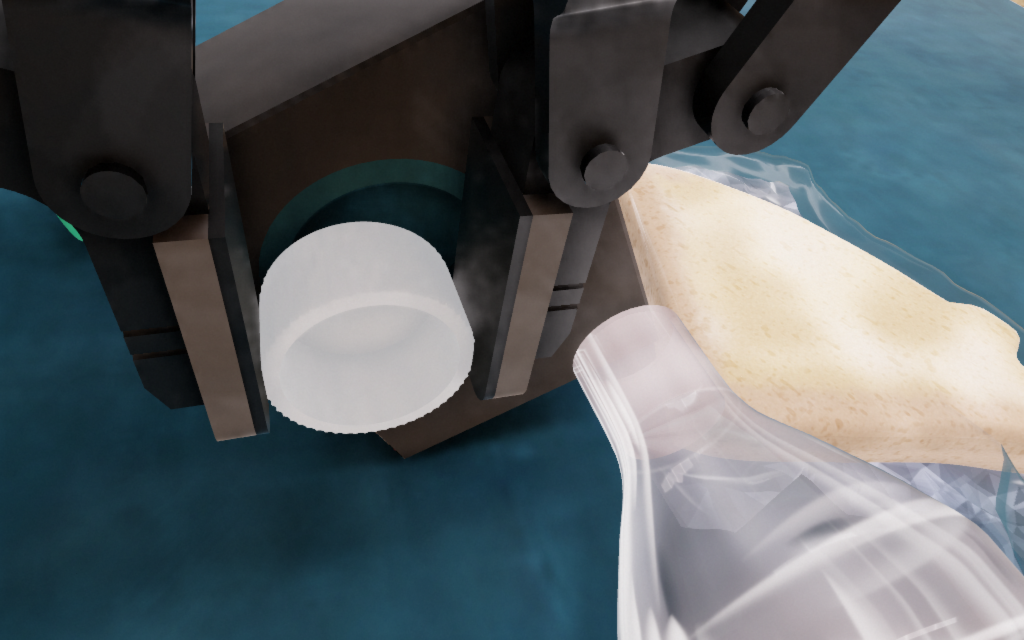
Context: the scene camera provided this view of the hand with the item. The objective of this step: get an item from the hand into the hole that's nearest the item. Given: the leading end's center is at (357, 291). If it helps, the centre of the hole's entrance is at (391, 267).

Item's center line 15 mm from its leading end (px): (370, 357)
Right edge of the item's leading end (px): (447, 272)
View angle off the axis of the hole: 41.9°
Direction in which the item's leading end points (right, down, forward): [-0.28, -0.70, 0.66]
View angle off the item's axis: 42.7°
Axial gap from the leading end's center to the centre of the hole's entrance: 2.3 mm
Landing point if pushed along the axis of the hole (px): (355, 282)
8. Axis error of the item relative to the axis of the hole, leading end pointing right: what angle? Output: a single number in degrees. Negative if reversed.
0.4
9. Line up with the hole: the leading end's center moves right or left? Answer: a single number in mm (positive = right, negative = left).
6.3
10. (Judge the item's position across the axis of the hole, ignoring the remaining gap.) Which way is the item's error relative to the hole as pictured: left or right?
Left
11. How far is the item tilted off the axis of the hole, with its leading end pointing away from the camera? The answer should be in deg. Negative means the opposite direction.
0.6
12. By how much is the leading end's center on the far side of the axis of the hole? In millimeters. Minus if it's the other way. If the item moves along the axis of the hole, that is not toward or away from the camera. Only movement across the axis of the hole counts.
1.6
